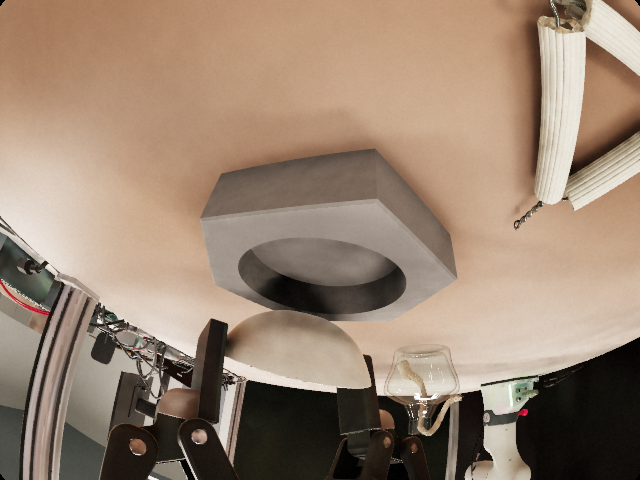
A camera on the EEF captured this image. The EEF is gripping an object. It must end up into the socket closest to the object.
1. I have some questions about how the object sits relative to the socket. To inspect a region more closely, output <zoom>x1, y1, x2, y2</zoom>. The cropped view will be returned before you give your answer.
<zoom>210, 200, 490, 480</zoom>
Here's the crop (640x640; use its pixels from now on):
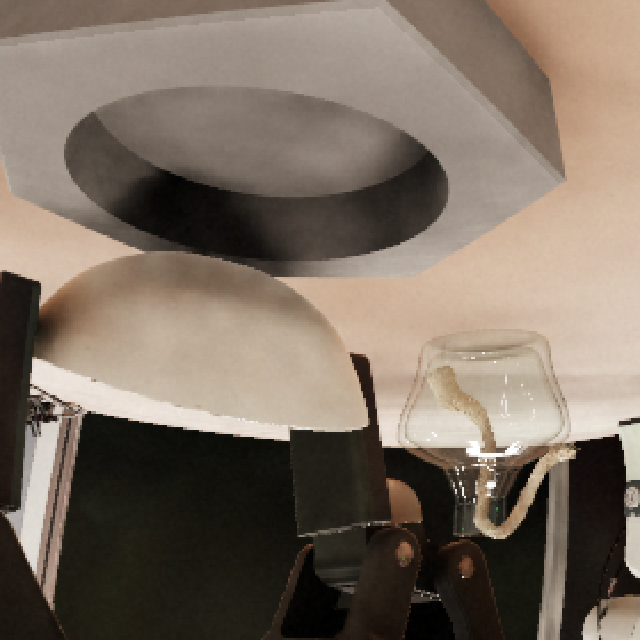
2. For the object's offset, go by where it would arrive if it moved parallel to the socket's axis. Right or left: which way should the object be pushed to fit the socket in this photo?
It should be pushed to the right.
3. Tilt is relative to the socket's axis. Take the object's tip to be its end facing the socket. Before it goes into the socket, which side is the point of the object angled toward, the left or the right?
It's angled toward the right.
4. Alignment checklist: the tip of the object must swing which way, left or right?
left
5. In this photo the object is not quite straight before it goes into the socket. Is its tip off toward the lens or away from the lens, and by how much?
Toward the lens, 11°
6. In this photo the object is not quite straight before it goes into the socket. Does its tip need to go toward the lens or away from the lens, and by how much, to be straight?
Away from the lens, 11°
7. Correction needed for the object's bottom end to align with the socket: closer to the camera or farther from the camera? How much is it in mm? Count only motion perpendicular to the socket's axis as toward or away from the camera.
20.8 mm closer
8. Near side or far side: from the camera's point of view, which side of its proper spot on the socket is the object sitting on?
Far side
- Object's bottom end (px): (218, 263)
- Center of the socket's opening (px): (253, 196)
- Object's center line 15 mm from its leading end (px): (200, 339)
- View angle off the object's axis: 83 degrees
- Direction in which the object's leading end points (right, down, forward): [0.21, -0.90, 0.39]
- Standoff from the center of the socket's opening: 5.6 mm
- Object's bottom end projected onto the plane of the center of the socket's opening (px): (222, 236)
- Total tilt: 12 degrees
